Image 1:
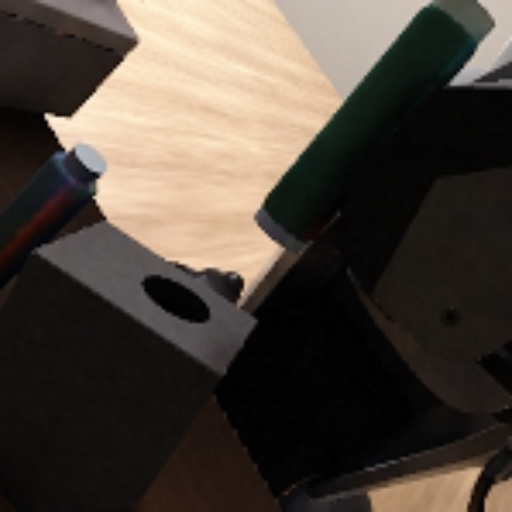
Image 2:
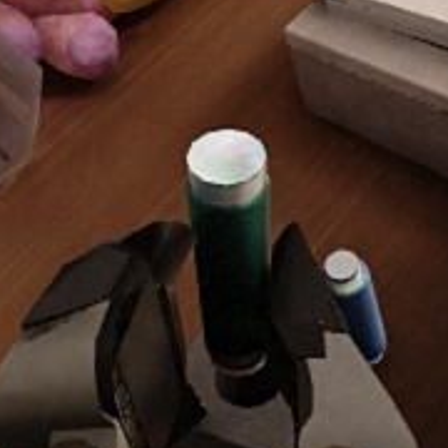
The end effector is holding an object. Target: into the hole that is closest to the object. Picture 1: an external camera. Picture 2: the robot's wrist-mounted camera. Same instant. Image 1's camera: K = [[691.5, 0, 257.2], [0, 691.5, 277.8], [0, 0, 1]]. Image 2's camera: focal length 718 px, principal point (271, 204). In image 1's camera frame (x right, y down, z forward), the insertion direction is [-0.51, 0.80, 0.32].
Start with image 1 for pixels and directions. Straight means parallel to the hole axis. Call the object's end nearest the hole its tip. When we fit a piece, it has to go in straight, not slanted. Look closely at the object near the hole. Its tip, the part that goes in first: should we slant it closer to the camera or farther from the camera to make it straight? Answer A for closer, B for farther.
B
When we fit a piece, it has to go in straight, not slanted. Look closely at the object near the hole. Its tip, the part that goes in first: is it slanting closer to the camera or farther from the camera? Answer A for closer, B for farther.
A
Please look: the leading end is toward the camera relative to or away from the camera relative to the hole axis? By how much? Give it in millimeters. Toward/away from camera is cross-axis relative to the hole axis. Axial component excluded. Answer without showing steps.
2.7 mm away
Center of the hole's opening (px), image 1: (177, 298)
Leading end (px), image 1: (275, 234)
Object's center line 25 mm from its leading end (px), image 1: (343, 155)
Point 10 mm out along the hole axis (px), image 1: (196, 266)
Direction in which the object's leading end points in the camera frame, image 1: [-0.63, 0.73, 0.26]
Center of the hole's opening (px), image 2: (248, 378)
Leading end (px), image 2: (238, 352)
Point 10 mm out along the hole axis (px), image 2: (247, 356)
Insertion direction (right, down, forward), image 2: [0.00, 0.78, 0.63]
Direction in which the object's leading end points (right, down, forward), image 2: [0.00, 0.68, 0.74]
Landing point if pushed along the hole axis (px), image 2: (241, 417)
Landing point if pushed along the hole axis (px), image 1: (221, 320)
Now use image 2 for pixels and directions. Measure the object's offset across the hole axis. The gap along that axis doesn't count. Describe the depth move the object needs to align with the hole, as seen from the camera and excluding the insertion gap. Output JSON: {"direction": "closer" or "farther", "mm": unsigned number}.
{"direction": "farther", "mm": 12.5}
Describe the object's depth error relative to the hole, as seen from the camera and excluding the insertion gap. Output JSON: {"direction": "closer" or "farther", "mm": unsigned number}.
{"direction": "closer", "mm": 12.5}
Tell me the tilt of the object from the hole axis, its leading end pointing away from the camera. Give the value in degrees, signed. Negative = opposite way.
8
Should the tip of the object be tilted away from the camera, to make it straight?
No
